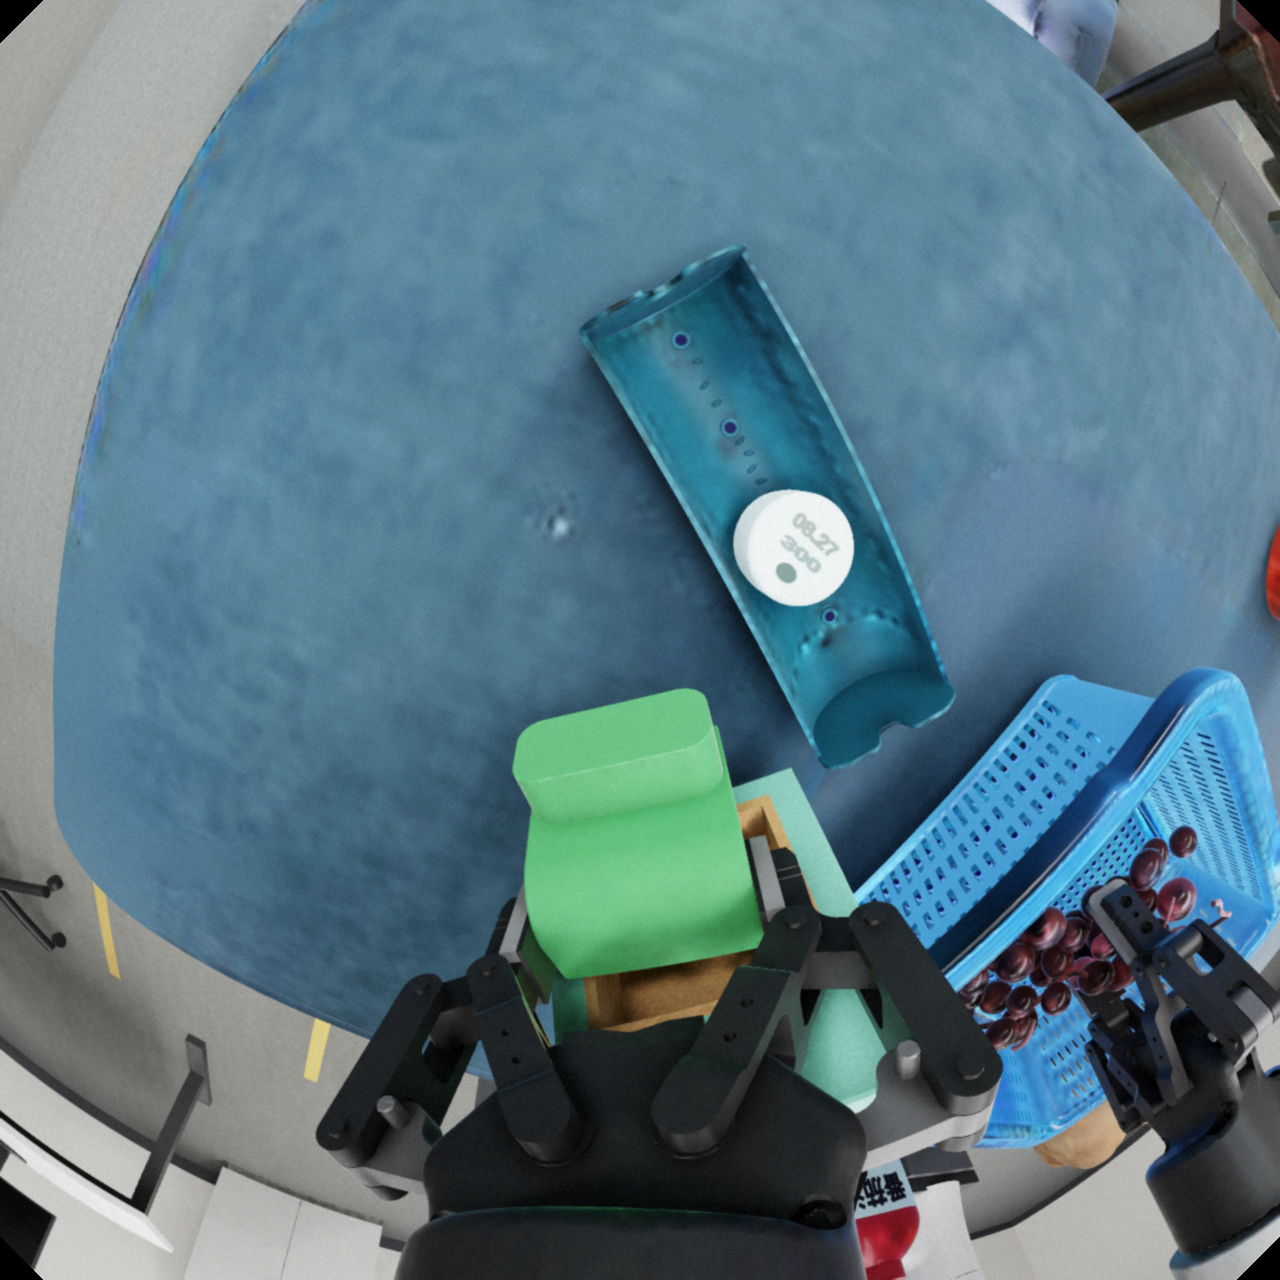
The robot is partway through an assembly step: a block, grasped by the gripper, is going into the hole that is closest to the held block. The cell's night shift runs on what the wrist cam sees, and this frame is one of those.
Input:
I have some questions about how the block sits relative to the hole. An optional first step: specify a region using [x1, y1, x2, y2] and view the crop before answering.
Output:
[470, 700, 930, 1160]
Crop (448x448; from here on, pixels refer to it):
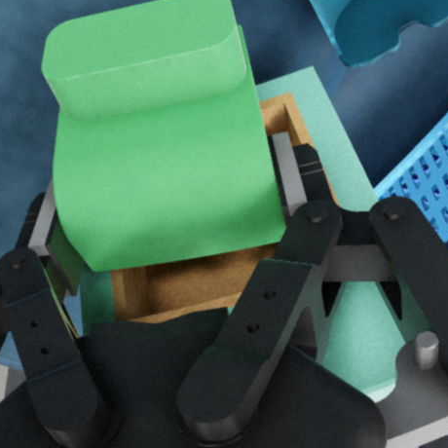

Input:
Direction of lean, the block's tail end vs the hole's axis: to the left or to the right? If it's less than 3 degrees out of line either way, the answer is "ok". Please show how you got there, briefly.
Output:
Leading end at (182, 180)
50 mm back along its center line: (141, 83)
If it were straight, that would be at (136, 85)
The difference has a component of 5.3 px to the right
At about 3.48 px/mm, that's 5.3 / 3.48 = 1.5 mm
Its tail end leans asin(1.5 / 50) = 2° that way, so its leading end points to the left
Answer: ok

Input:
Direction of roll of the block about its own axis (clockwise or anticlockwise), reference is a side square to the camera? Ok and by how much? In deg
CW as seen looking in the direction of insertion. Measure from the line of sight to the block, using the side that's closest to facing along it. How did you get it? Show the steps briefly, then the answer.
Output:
Across its leading end, its midline runs from (95, 194) to (271, 161)
Square to the camera, that would run from (97, 212) to (265, 144)
So it's rolled about 15° clockwise
Answer: Clockwise, 15 degrees

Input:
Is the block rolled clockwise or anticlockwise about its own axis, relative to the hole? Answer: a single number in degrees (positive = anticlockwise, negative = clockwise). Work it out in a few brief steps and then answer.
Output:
Across its leading end, its midline runs from (95, 194) to (271, 161)
Matched to the hole, that would run from (95, 201) to (269, 154)
So it's rolled about 6° clockwise
Answer: -6

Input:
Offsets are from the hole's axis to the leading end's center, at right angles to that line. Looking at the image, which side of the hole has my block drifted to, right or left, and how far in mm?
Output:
Left, 6.4 mm

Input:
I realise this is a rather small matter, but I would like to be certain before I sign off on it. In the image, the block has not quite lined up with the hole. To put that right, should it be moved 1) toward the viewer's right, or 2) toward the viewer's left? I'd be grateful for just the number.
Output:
1

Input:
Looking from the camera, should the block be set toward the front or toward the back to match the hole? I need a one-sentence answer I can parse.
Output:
It should be set toward the front.

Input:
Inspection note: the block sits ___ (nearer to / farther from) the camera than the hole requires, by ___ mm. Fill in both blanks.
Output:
Farther from, 14.1 mm
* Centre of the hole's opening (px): (214, 204)
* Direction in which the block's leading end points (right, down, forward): [0.25, 0.82, 0.51]
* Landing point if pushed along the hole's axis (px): (183, 182)
